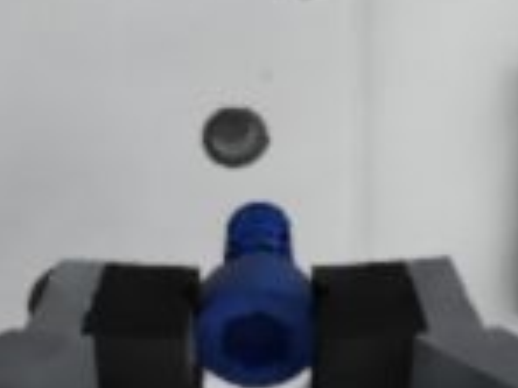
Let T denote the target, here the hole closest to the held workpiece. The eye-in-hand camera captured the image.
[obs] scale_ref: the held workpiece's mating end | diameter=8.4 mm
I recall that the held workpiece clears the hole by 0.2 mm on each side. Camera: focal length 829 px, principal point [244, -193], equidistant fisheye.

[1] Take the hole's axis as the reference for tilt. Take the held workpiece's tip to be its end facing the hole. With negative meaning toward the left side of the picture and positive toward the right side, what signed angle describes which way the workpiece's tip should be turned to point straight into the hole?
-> -9°
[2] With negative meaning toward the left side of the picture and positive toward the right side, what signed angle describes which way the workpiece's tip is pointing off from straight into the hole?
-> +9°
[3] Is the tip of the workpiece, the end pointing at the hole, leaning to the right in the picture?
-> Yes
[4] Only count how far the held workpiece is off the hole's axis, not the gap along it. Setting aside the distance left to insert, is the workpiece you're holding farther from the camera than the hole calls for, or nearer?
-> Nearer
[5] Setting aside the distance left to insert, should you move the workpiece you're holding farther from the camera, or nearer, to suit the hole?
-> Farther
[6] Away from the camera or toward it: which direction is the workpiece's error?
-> Toward the camera.
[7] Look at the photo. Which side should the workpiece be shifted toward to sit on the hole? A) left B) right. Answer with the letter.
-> B
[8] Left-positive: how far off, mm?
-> 1.5 mm
